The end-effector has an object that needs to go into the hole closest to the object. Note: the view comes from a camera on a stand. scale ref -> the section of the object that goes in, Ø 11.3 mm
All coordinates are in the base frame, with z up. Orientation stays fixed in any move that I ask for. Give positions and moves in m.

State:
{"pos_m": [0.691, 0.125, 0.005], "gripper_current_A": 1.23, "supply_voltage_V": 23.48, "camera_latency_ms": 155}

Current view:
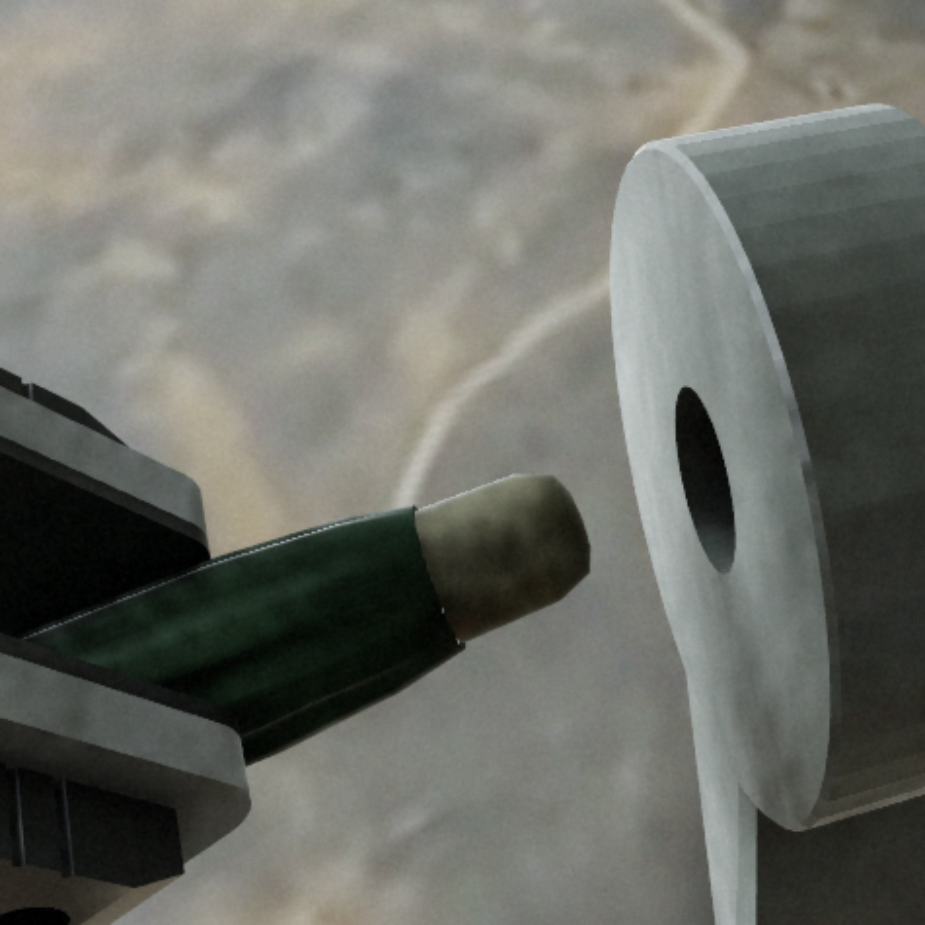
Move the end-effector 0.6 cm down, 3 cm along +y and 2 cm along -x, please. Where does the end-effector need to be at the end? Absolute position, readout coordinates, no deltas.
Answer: [0.671, 0.155, -0.001]
